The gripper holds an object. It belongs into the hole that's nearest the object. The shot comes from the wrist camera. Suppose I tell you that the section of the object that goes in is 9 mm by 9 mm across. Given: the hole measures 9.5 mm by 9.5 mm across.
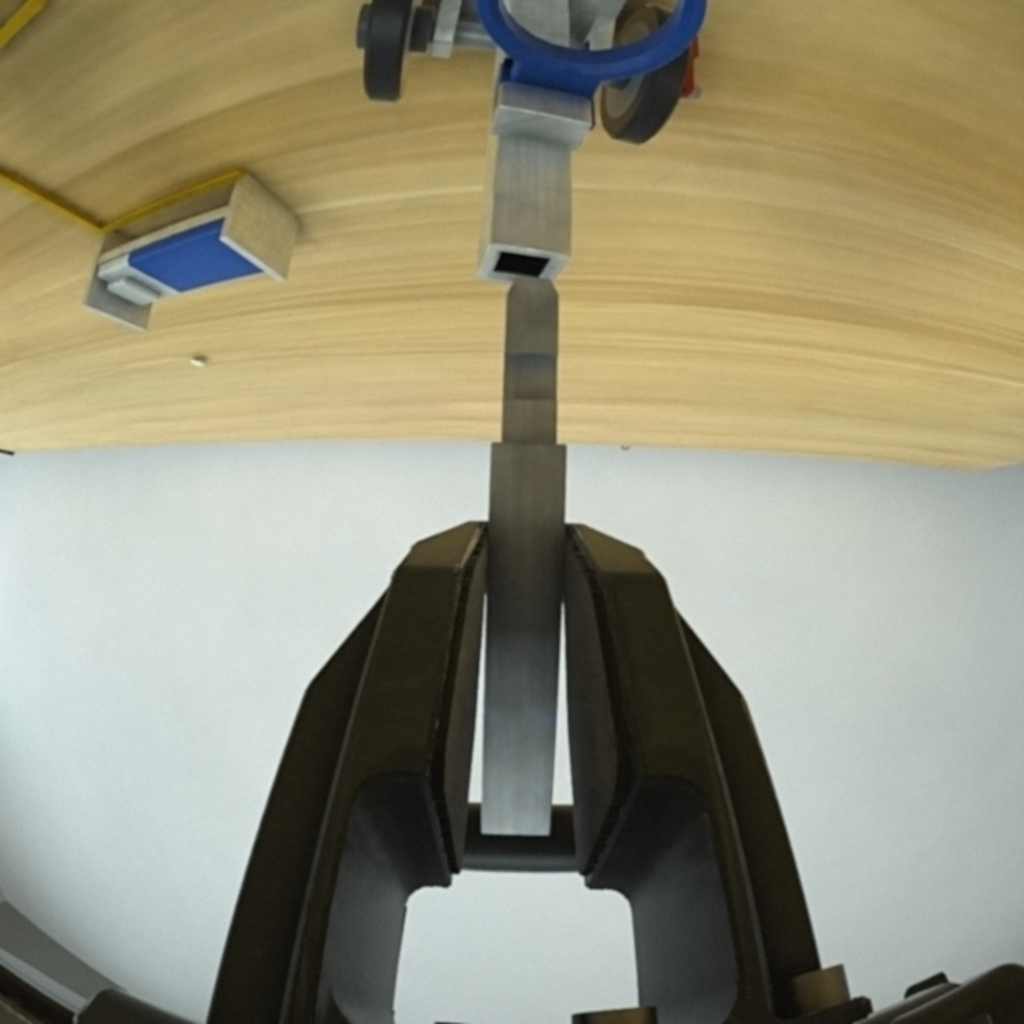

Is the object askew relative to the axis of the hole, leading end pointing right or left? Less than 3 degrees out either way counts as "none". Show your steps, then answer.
Leading end at (532, 284)
50 mm back along its center line: (524, 566)
If it were straight, that would be at (520, 566)
The difference has a component of 3.8 px right
At about 6.01 px/mm, that's 3.8 / 6.01 = 0.6 mm
Its back end leans asin(0.6 / 50) = 1° that way, so its leading end points left
=> none
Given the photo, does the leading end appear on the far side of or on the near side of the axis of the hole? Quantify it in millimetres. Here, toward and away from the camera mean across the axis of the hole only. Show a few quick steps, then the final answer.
Leading end at (532, 284), hole at (521, 268)
Gap along the axis ≈ 5.0 mm
Pushed straight in, it lands at (533, 261)
Its miss has a component of 7.8 px to the near side
Scale that way ≈ 2.48 px/mm
Offset = 7.8 / 2.48 = 3.1 mm
=> Near side, 3.1 mm
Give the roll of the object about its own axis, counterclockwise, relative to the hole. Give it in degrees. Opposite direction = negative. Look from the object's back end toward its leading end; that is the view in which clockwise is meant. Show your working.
Across its leading end, its midline runs from (512, 283) to (552, 285)
Matched to the hole, that would run from (512, 282) to (551, 287)
So it's rolled about 13° counterclockwise
=> +13
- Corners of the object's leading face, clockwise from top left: (511, 274), (553, 276), (551, 293), (512, 292)
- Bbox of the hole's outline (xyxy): [489, 252, 555, 283]
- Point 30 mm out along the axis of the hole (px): (514, 420)
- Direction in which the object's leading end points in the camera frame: [0.03, -1.00, 0.03]
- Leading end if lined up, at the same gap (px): (520, 291)
